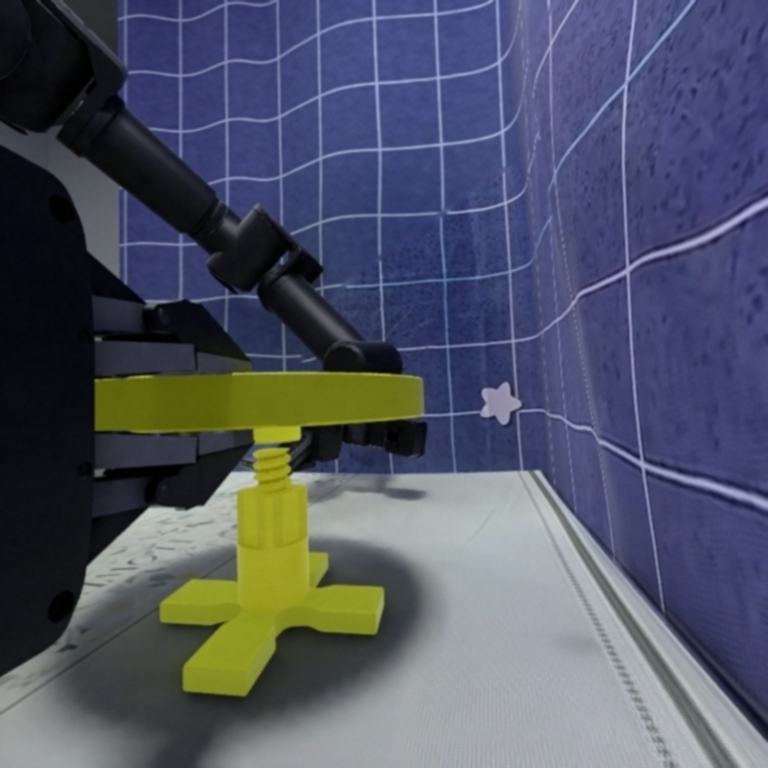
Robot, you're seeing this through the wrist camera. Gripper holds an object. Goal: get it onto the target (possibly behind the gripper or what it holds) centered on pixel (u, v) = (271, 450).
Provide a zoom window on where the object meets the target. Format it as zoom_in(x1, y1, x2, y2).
zoom_in(200, 380, 320, 500)
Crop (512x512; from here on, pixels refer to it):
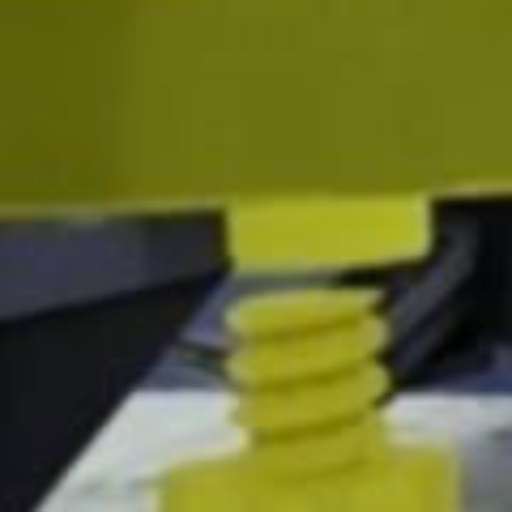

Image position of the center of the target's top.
(306, 299)

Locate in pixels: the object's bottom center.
(282, 259)

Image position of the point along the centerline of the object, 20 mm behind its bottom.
(279, 119)

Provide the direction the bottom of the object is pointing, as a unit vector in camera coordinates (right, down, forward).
[0.03, 1.00, -0.05]

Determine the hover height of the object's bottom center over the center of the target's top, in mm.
5.5

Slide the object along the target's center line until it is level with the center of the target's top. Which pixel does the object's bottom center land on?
(282, 298)

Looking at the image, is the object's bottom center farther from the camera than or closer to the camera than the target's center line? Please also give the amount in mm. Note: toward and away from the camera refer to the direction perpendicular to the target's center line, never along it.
Unclear from this view: probably between 4.0 mm closer and 17.0 mm farther. I'd look again from closer, or from another side.

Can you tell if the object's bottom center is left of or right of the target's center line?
left

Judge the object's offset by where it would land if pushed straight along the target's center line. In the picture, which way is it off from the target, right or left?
left

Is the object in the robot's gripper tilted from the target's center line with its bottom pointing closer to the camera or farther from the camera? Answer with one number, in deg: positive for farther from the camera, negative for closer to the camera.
-1

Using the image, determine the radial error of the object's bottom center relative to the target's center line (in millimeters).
4.0
